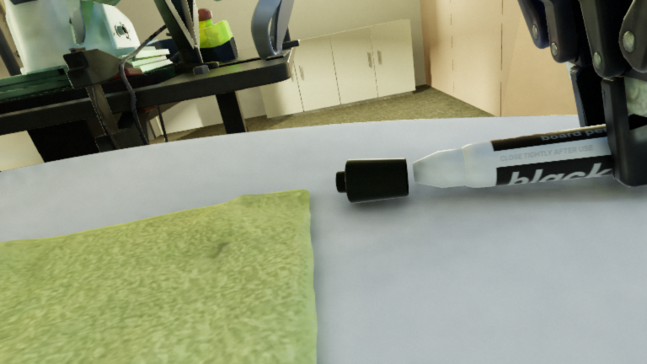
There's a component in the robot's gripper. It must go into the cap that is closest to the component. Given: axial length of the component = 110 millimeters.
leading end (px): (413, 172)
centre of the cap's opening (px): (406, 177)
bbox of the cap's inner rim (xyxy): [404, 158, 408, 195]
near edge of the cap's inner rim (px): (405, 177)
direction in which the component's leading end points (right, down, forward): [-0.95, 0.11, 0.29]
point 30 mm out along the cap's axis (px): (489, 171)
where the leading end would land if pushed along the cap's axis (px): (406, 173)
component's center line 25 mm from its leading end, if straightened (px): (481, 167)
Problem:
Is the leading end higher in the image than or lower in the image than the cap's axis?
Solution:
higher
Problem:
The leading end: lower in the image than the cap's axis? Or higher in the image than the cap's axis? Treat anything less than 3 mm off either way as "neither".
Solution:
neither
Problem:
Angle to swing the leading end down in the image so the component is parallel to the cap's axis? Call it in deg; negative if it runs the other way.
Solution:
-2.5
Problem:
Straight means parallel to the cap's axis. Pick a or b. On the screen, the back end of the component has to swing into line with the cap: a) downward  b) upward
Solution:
a
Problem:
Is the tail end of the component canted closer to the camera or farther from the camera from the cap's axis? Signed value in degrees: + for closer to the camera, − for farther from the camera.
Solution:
0.4
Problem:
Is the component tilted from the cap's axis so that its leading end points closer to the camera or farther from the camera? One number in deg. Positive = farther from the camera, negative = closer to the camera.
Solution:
0.4
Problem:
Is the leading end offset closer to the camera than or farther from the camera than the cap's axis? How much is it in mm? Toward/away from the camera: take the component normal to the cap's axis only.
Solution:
Can't tell exactly from this view: probably between 14.0 mm closer and 16.0 mm farther. A closer look or another angle would help.
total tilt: 2.5°
